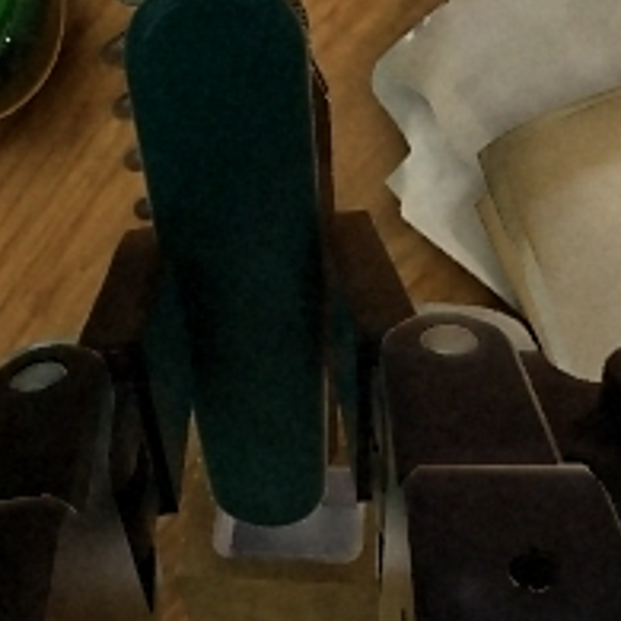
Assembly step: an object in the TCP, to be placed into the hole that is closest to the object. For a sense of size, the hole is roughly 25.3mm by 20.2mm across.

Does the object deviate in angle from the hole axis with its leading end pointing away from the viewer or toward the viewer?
Toward
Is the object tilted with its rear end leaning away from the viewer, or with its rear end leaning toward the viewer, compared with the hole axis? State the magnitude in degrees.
Away, 2°
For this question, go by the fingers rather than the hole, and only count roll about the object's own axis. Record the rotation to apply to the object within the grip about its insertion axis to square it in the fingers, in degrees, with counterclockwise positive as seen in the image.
+6°
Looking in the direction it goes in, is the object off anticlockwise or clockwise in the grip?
clockwise
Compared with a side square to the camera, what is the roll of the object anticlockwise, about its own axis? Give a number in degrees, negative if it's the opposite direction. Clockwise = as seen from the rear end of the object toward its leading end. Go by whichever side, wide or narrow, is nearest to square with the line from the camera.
-9
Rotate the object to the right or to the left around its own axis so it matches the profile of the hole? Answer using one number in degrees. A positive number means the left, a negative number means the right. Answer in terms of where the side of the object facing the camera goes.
2
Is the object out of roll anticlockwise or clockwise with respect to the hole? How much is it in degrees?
Anticlockwise, 2°
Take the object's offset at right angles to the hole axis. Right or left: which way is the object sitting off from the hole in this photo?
left
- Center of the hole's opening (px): (290, 510)
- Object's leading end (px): (273, 500)
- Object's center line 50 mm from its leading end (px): (243, 265)
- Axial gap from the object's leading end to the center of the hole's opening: 4.1 mm
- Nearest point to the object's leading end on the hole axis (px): (289, 497)
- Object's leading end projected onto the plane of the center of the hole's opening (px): (274, 513)
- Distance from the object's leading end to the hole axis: 3.0 mm
